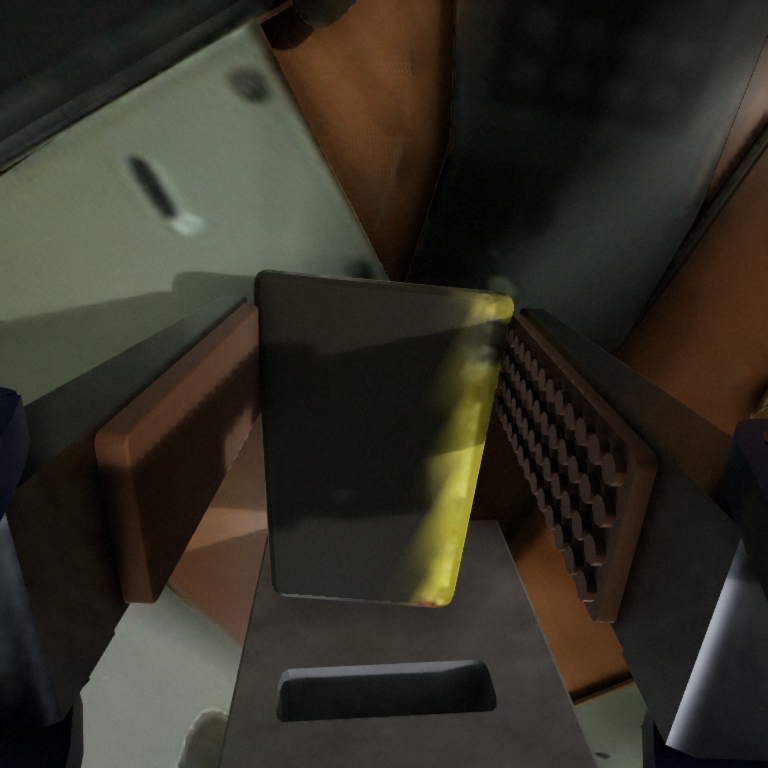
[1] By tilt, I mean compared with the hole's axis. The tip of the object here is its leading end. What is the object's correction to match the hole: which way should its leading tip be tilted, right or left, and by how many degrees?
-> Right, 4 degrees
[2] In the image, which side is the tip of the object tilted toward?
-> Left
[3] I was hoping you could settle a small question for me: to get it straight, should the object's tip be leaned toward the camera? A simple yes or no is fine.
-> No
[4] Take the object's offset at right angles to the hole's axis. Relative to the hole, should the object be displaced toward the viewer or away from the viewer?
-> Toward the viewer
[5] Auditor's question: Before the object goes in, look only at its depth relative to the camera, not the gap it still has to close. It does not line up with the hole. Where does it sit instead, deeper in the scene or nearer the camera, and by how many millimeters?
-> Deeper in the scene, 8 mm
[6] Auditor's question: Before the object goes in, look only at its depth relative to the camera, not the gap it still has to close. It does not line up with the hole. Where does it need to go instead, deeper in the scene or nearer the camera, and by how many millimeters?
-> Nearer the camera, 8 mm
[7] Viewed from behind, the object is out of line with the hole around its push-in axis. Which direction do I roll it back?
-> Counterclockwise
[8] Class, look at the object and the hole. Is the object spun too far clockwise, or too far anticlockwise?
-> clockwise
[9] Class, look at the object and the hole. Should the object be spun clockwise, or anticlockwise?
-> anticlockwise
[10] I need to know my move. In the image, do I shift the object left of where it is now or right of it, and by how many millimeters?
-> Right of it, 5 mm
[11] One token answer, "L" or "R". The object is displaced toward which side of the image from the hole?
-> L
